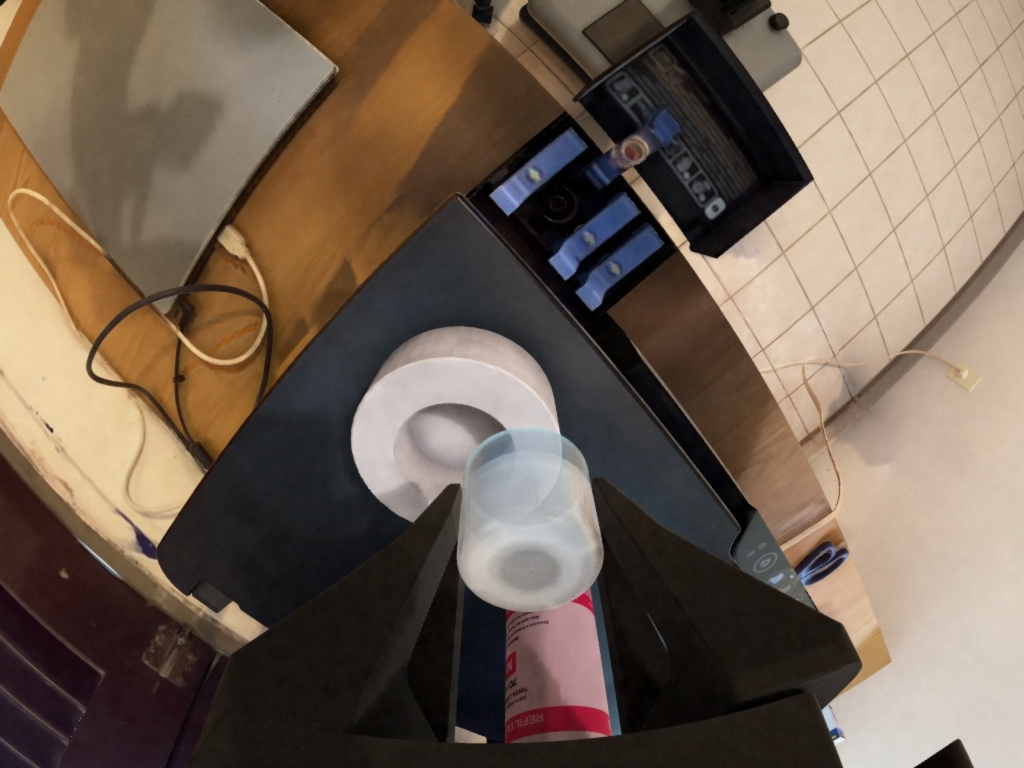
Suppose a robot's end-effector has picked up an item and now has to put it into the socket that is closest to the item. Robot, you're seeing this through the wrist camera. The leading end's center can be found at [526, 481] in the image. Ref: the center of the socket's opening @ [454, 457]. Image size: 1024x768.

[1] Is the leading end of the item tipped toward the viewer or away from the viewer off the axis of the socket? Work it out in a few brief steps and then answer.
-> Leading end at [526, 481]
30 mm back along its center line: [530, 554]
If it were straight, that would be at [529, 561]
The difference has a component of 6.0 px toward the viewer
At about 2.91 px/mm, that's 6.0 / 2.91 = 2.1 mm
Its rear end leans asin(2.1 / 30) = 4° that way, so its leading end points away from the viewer
So: Away

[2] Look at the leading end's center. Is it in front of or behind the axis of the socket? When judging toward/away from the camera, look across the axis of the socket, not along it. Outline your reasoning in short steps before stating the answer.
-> Leading end at [526, 481], socket at [454, 457]
Gap along the axis ≈ 14.0 mm
Pushed straight in, it lands at [524, 453]
Its miss has a component of 9.5 px toward the viewer
Scale that way ≈ 2.65 px/mm
Offset = 9.5 / 2.65 = 3.6 mm
So: In front

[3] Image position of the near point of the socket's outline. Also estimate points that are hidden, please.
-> [455, 403]

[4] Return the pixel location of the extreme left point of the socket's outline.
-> [393, 452]

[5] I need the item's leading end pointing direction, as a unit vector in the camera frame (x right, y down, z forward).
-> [-0.01, -0.38, 0.93]

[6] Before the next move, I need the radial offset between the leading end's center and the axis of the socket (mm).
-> 21.9
